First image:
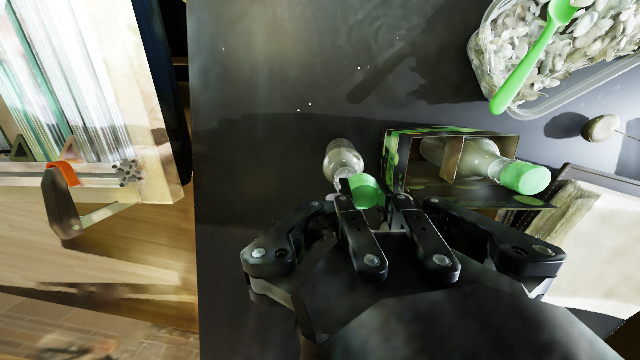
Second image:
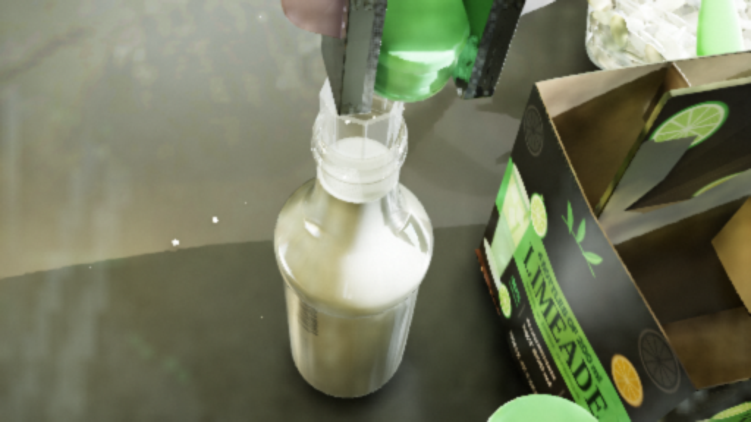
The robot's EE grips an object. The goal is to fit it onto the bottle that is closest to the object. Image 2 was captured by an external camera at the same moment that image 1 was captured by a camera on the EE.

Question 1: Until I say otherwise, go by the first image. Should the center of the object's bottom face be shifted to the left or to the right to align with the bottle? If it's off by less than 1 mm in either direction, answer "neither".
left
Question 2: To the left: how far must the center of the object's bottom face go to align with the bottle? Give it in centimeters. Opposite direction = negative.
+1.16
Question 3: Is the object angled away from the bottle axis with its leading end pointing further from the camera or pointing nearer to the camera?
nearer
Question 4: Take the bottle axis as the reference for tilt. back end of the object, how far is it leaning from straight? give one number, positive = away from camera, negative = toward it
+13°
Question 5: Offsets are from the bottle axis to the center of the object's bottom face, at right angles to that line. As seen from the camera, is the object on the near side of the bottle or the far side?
near
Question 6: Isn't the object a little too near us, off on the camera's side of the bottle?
Yes
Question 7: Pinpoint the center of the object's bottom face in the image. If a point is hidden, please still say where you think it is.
(360, 185)
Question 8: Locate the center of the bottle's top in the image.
(347, 188)
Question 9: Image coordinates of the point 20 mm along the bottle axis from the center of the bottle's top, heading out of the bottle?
(349, 198)
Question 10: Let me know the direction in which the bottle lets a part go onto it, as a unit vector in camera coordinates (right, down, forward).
[0.06, -0.35, 0.94]
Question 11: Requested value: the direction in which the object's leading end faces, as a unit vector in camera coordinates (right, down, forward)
[0.01, -0.54, 0.84]
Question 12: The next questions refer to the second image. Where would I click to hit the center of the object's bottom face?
(401, 56)
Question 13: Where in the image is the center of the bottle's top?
(362, 92)
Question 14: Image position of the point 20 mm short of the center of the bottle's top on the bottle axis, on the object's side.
(366, 29)
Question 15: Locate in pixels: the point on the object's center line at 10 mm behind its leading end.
(409, 32)
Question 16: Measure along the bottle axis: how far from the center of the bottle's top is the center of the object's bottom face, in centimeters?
0.47 cm
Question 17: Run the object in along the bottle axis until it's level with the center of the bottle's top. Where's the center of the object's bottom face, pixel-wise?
(400, 70)
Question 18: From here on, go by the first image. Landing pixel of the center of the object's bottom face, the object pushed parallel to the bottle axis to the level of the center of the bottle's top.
(359, 183)
